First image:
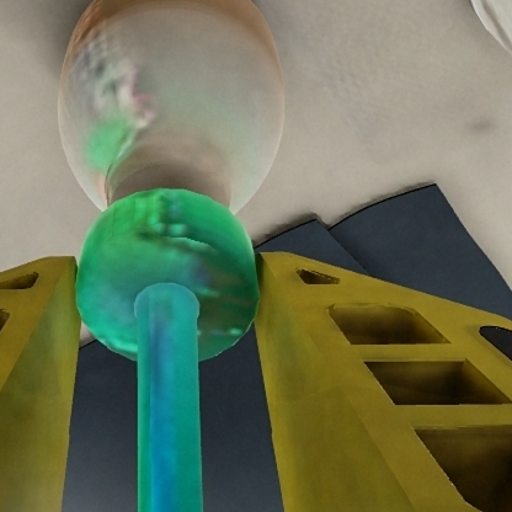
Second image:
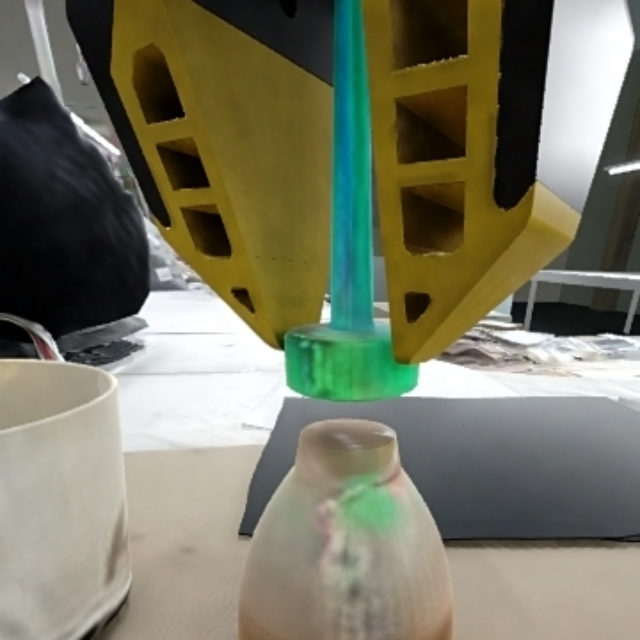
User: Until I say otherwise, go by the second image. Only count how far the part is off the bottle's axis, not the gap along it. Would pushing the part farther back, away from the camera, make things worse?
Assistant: Yes
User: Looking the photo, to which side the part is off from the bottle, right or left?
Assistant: Right
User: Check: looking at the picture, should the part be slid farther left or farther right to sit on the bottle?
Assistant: Farther left
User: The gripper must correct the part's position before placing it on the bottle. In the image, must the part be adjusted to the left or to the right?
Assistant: To the left
